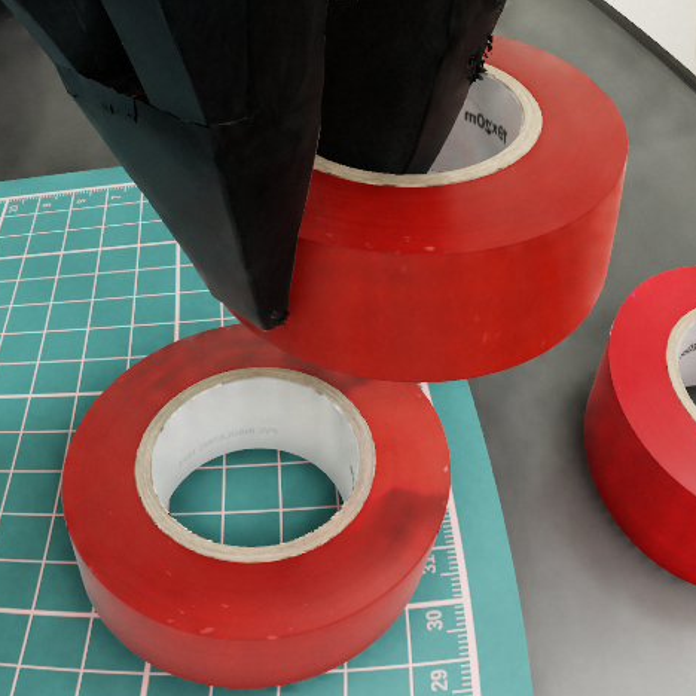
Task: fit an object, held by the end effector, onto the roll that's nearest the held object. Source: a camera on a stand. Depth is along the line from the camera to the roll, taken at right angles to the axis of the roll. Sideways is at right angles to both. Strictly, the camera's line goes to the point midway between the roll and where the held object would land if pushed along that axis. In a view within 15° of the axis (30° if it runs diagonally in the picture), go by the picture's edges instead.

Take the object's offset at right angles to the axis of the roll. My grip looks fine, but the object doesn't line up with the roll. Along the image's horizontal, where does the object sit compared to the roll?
To the right of it.
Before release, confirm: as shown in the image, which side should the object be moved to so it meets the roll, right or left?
Left
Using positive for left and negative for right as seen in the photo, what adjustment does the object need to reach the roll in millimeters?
+20.7 mm
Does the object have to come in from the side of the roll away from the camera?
Yes
